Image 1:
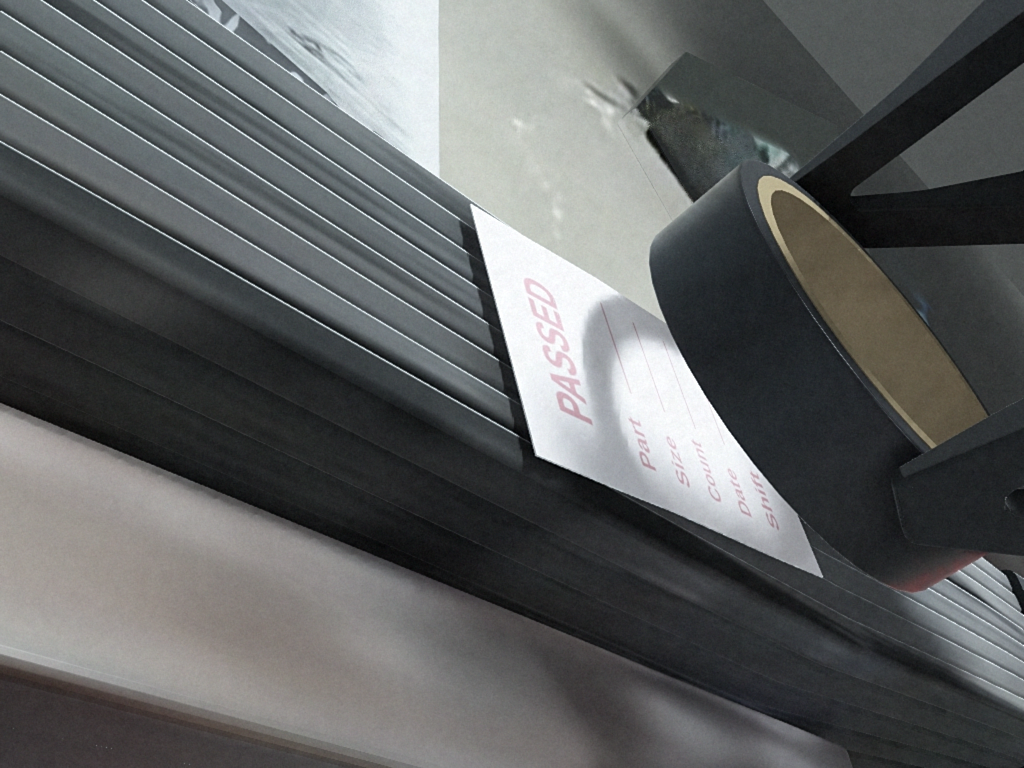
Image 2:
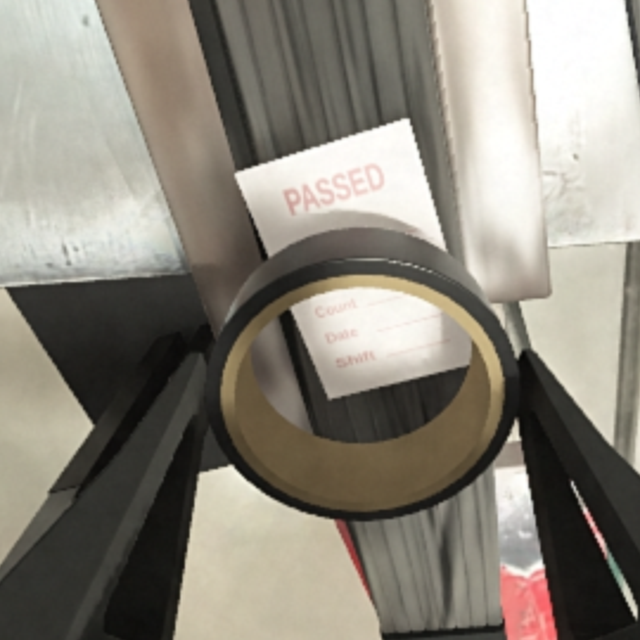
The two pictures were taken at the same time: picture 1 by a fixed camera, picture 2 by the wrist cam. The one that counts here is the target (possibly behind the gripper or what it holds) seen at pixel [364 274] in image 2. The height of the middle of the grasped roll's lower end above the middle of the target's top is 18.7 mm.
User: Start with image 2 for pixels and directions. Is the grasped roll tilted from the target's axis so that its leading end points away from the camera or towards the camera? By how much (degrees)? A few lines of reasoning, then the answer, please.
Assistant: If it were straight, the grasped roll would be seen about 36° from end-on
It's seen about 34° from end-on
Its back end leans 36 - 34 = 2° towards the camera, so its leading end points away from the camera
Answer: 2° away

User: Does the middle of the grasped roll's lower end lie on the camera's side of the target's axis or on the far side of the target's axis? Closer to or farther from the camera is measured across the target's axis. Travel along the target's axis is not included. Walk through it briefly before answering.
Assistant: Image 2: leading end at (361, 354), target at (364, 274)
Image 1: leading end at (794, 401), target at (660, 399)
Let g be the gap along the axis, d the offset away from image 2's camera, and s the offset to the right in image 2
s ≈ 0.1 mm
In image 2 it looks 24.3 mm out along the axis: 0.46 g + 0.89 d = 24.3
In image 1 it looks 21.2 mm out along the axis: 0.93 g + 0.21 d + 0.31 s = 21.2
Solving: g = 18.8 mm, d = 17.6 mm
Answer: far side

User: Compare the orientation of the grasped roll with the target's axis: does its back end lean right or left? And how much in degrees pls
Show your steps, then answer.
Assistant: Leading end at (361, 354)
20 mm back along its center line: (362, 397)
If it were straight, that would be at (358, 399)
The difference has a component of 3.6 px right
At about 3.7 px/mm, that's 3.6 / 3.7 = 1.0 mm
Its back end leans asin(1.0 / 20) = 3° that way, so its leading end points left
Answer: 3° right
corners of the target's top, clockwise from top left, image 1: (473, 198), (740, 364), (825, 577), (537, 454)
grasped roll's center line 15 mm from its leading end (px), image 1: (857, 356)
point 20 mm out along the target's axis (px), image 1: (743, 344)
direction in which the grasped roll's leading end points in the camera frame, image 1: [-0.69, 0.57, 0.45]
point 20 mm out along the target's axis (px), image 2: (362, 306)
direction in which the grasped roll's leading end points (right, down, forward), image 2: [-0.01, -0.31, 0.95]
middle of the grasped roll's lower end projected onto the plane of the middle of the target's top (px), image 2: (362, 321)
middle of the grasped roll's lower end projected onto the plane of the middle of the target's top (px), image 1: (717, 449)

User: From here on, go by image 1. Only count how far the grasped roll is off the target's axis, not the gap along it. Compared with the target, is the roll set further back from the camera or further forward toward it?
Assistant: Further back

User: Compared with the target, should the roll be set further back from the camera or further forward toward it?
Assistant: Further forward

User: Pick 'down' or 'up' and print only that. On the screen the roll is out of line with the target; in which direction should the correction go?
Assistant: up

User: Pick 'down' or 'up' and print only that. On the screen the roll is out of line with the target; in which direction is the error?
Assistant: down
